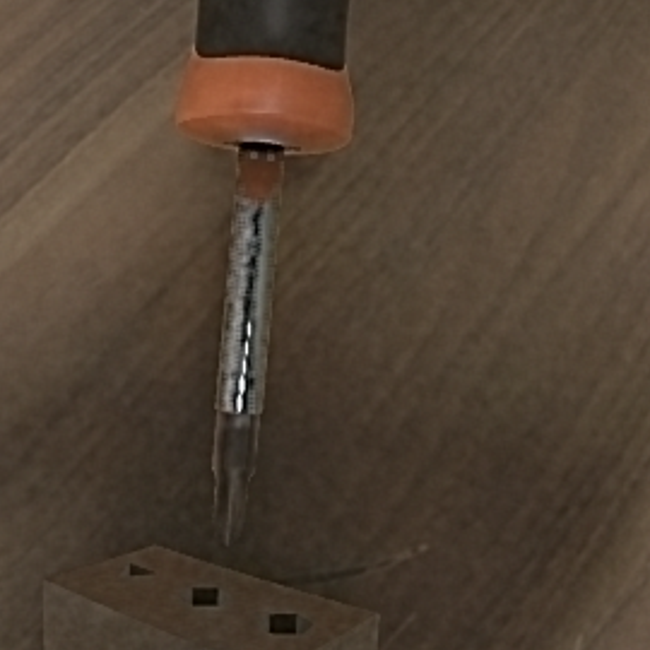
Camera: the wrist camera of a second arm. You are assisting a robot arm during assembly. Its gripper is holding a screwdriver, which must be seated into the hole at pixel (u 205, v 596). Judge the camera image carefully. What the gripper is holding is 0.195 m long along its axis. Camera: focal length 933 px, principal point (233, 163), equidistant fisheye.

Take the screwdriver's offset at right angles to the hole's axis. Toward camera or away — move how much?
5.7 mm toward the camera.
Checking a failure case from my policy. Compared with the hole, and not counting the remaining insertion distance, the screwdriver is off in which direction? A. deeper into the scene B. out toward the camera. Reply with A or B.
A
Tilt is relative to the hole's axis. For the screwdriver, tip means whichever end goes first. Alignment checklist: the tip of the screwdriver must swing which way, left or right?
right
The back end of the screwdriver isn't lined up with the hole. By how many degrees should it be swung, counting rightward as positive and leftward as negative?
-4°
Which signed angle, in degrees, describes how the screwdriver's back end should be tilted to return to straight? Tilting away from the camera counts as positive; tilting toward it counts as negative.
-5°
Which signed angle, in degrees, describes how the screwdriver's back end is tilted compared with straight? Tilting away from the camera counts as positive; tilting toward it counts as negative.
+5°
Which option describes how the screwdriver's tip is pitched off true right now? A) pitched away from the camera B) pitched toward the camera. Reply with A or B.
B
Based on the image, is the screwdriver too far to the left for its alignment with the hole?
No
